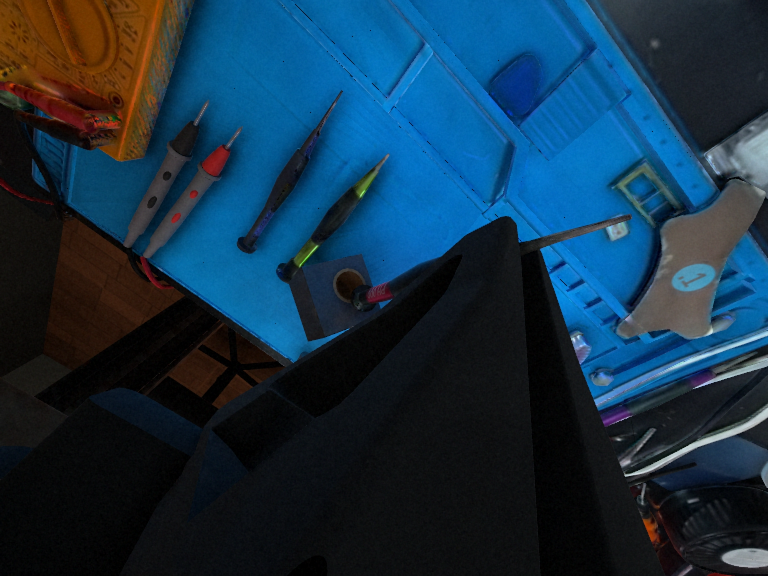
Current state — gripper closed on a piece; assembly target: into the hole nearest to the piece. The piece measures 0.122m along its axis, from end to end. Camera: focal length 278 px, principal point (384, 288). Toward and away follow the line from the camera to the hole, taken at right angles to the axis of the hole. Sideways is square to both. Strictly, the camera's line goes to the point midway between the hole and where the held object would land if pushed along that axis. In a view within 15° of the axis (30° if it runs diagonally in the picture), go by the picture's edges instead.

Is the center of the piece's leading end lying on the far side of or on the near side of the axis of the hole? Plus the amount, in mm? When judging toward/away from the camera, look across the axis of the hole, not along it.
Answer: far side, 0.7 mm
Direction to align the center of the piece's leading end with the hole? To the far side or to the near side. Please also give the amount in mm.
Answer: near side, 0.7 mm
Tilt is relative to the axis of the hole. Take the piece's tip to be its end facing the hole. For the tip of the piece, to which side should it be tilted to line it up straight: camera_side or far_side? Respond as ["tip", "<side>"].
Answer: ["tip", "camera_side"]
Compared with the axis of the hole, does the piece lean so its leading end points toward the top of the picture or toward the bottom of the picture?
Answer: up
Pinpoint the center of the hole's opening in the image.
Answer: (350, 285)
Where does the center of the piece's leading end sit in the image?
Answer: (362, 299)
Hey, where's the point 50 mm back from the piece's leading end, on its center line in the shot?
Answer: (408, 285)
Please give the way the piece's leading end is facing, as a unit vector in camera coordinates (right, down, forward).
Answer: [-0.44, 0.15, 0.89]
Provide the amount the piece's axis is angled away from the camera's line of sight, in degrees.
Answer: 22°
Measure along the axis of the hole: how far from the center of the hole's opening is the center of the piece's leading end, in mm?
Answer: 3.6 mm
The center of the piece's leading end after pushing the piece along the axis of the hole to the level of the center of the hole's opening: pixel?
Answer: (359, 300)
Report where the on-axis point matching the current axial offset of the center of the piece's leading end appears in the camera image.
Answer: (352, 284)
